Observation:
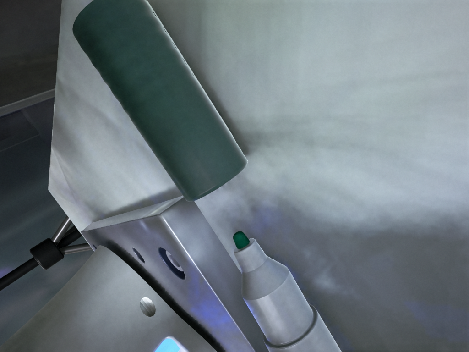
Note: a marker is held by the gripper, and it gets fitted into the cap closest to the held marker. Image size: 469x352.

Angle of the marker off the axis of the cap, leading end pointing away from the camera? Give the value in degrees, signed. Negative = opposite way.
+4.9
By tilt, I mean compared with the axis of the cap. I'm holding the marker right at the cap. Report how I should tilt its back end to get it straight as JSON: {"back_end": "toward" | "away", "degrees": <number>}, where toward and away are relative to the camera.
{"back_end": "away", "degrees": 4.9}
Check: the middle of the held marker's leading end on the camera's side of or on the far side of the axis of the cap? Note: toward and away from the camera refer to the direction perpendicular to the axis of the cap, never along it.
far side
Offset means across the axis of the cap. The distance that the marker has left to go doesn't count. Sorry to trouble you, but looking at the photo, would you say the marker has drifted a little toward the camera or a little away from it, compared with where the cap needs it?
away
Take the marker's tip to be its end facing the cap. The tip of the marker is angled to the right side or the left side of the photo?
It is angled to the right side.
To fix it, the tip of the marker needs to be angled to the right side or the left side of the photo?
It needs to be angled to the left side.
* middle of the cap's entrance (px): (218, 181)
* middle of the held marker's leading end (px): (236, 232)
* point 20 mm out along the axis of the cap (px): (262, 248)
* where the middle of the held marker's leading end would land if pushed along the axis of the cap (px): (204, 184)
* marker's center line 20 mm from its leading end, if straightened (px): (273, 288)
